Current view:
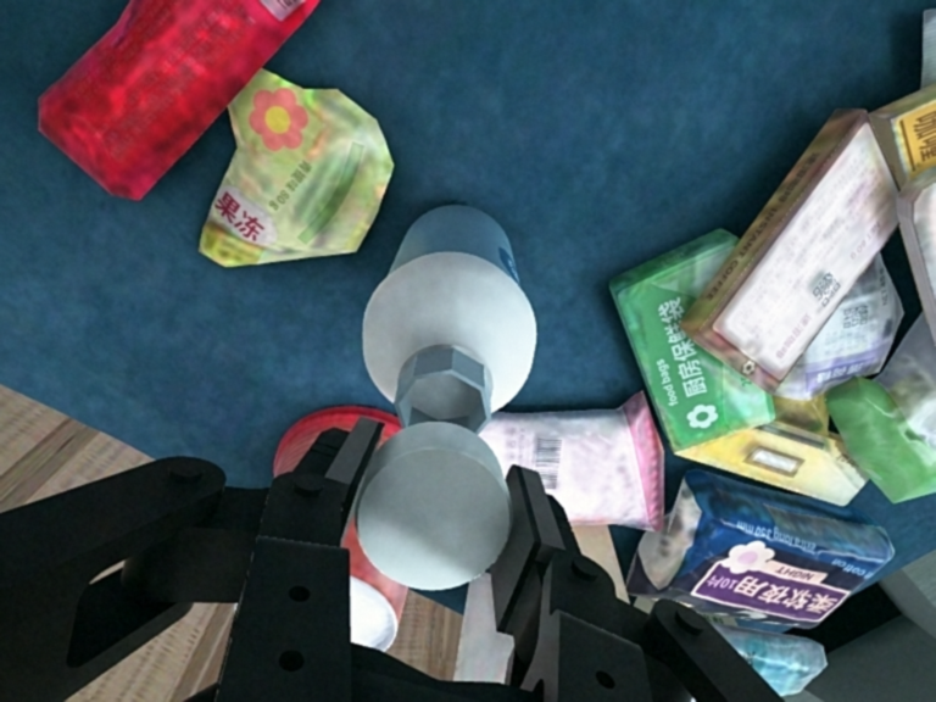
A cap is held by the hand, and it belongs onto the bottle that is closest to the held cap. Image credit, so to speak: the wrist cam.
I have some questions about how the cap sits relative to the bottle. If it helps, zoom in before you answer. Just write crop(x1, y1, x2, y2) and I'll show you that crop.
crop(300, 260, 630, 590)
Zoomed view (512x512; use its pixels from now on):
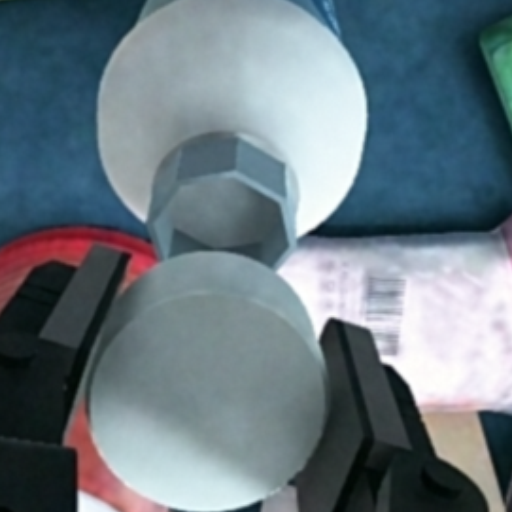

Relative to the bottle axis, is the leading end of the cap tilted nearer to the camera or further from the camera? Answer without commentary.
Further

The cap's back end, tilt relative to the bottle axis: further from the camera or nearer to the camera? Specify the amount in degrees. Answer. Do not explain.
19.2 deg nearer

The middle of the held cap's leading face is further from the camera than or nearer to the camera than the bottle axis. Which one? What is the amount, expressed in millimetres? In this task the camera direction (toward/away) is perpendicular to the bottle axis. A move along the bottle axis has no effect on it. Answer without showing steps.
3 mm further

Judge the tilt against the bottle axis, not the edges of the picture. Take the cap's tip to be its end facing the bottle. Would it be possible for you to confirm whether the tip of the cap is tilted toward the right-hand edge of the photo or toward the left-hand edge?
It is tilted toward the left-hand edge.

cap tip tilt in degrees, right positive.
-1.7

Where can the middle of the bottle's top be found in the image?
[222, 235]

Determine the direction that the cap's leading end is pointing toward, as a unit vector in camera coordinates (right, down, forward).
[-0.05, -0.16, 0.98]

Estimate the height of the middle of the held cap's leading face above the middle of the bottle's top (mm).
30

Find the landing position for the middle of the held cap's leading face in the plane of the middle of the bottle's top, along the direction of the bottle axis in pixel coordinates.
[219, 247]

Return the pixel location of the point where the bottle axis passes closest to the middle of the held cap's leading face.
[212, 341]

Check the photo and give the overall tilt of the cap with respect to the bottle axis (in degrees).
19.2
